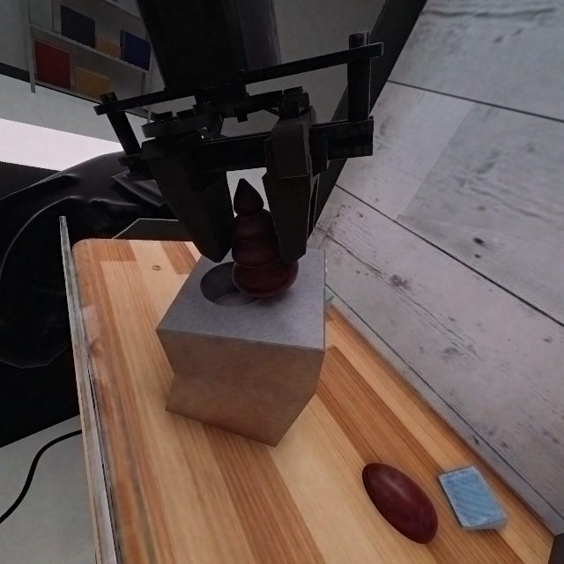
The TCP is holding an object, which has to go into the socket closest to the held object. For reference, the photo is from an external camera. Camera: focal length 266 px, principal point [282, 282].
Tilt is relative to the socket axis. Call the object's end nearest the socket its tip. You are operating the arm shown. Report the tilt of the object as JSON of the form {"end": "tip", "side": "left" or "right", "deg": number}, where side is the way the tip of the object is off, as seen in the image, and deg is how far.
{"end": "tip", "side": "right", "deg": 12}

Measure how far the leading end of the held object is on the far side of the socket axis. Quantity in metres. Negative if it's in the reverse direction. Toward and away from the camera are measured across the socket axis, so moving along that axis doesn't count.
-0.004

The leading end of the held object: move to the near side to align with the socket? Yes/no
No

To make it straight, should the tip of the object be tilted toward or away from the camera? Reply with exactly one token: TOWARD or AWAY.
AWAY

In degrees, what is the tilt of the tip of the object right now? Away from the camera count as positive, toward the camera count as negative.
-6°

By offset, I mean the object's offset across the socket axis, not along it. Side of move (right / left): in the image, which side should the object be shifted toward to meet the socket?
Left

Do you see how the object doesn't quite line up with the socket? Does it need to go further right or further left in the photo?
It needs to go further left.

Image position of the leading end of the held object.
[268, 280]

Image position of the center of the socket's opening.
[235, 281]

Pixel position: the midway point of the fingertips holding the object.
[258, 249]

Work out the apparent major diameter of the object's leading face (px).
58 px

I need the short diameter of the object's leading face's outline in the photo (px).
33 px

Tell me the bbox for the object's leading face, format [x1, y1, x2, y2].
[240, 264, 296, 299]

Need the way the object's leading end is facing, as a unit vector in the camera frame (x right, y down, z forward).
[0.18, 0.79, 0.58]

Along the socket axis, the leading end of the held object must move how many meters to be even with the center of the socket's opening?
0.003 m

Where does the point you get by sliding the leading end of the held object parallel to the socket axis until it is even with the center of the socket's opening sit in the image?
[268, 285]

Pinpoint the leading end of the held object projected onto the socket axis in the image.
[235, 277]
